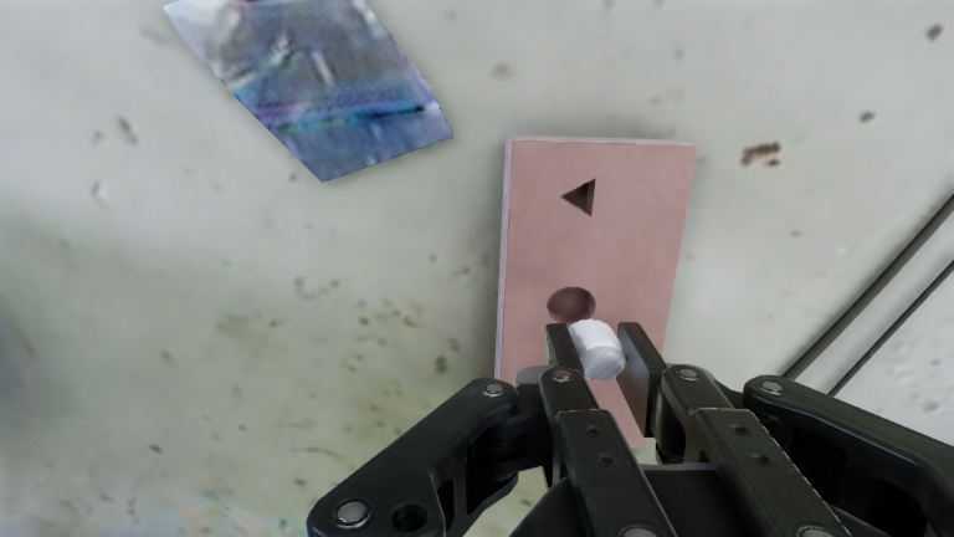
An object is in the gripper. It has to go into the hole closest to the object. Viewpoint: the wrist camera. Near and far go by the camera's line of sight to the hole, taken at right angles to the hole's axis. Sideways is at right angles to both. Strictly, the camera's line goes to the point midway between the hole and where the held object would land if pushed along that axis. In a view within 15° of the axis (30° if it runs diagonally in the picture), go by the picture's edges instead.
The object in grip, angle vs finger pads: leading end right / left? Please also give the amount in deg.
Left, 4°
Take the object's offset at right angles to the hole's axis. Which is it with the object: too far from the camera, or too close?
Too close to the camera, 1.8 mm.
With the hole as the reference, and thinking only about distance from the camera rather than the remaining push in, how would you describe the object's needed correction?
Further from the camera
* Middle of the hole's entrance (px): (571, 306)
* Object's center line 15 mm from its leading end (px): (600, 361)
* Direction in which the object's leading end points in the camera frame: [-0.05, -0.33, 0.94]
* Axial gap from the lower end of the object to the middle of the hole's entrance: 32.4 mm
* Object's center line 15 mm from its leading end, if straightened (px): (599, 361)
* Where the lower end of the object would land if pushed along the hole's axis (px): (568, 303)
